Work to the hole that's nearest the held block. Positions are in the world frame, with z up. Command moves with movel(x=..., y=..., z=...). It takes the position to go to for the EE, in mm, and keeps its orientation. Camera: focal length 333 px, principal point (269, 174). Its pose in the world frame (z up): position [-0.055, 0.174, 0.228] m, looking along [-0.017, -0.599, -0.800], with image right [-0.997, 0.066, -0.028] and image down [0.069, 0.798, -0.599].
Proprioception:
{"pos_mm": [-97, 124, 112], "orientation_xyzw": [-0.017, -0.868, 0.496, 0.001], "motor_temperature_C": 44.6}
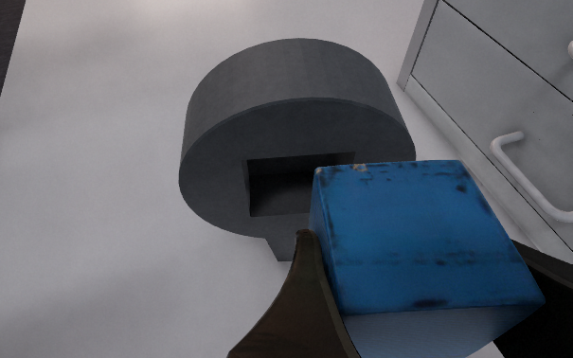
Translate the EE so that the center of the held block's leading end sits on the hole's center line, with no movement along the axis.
movel(x=-71, y=124, z=84)
